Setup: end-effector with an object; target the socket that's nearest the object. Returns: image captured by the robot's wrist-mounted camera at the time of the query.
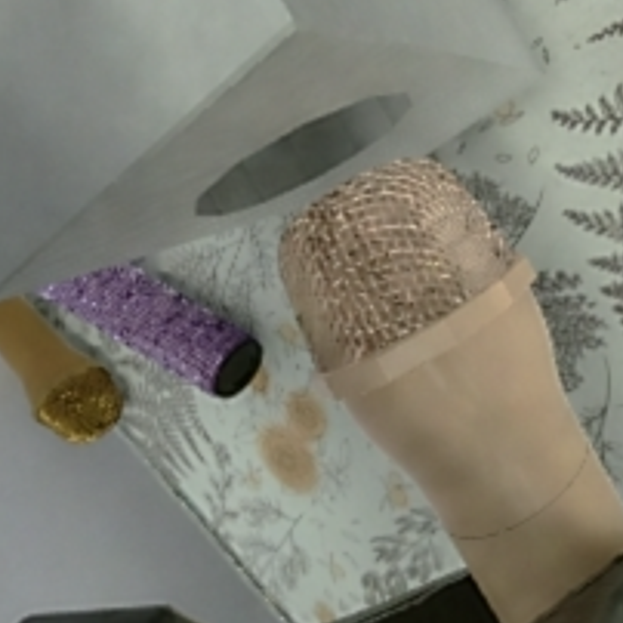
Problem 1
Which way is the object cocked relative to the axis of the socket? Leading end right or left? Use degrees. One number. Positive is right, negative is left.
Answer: 0

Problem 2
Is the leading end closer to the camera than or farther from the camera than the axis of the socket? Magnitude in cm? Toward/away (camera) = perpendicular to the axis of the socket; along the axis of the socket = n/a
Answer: Hard to tell from this view: probably between 1.20 cm closer and 0.10 cm farther. A closer look or another angle would help.

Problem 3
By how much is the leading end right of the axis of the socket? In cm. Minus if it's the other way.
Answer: +0.41

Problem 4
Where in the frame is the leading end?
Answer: [345, 181]

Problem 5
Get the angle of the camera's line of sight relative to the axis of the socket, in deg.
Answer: 78

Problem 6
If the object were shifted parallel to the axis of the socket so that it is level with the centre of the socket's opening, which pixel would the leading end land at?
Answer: [324, 145]

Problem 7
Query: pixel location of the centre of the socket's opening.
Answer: [309, 158]

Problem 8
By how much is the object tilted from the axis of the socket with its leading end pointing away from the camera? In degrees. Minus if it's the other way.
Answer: -1
